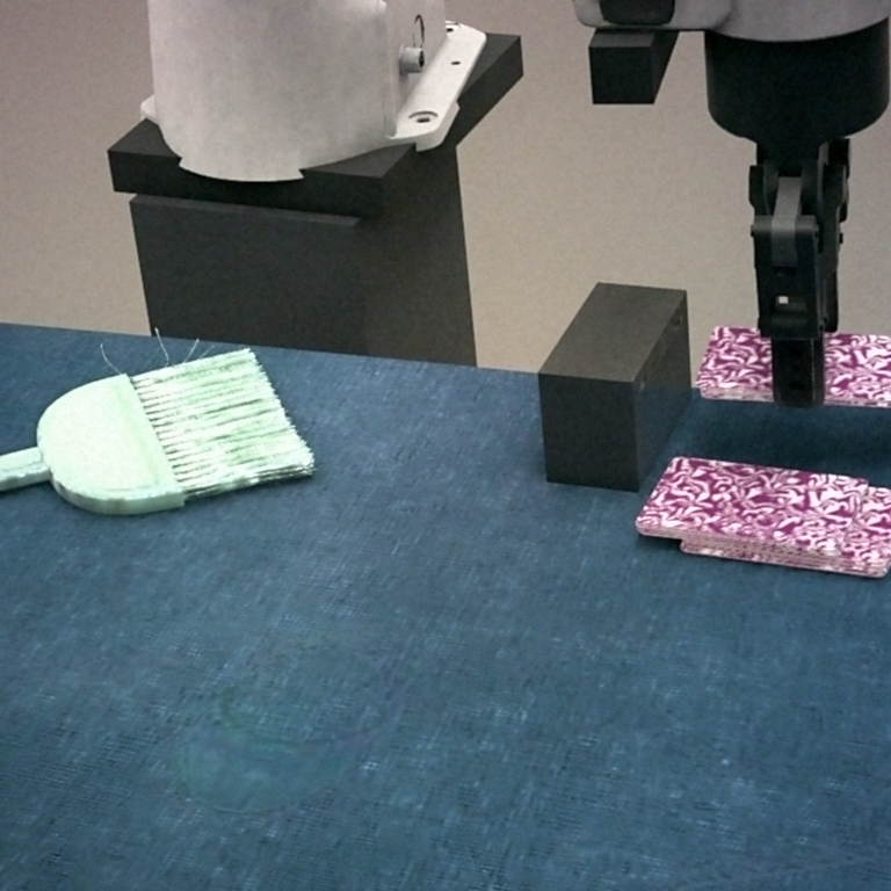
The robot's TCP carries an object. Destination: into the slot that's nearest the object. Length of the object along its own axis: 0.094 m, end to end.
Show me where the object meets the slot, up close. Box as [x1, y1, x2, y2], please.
[531, 220, 891, 580]
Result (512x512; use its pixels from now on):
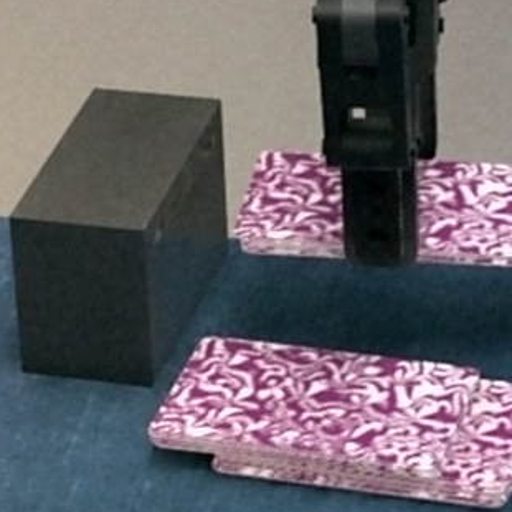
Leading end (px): [243, 198]
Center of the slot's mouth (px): [185, 186]
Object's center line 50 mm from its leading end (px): [405, 207]
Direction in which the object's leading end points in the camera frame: [-0.98, -0.06, 0.21]
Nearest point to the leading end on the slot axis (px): [243, 192]
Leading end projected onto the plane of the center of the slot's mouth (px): [185, 193]

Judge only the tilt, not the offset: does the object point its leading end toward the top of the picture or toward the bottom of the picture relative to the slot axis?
Down

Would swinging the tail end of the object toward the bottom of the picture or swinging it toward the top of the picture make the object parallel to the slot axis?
Down

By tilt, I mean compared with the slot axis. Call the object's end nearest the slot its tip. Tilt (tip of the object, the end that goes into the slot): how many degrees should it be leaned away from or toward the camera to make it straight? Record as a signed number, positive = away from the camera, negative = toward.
8°

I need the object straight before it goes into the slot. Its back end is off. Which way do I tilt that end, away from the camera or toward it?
Toward the camera.

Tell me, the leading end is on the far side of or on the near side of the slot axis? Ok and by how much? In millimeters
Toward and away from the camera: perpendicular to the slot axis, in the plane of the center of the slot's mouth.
Far side, 1.7 mm
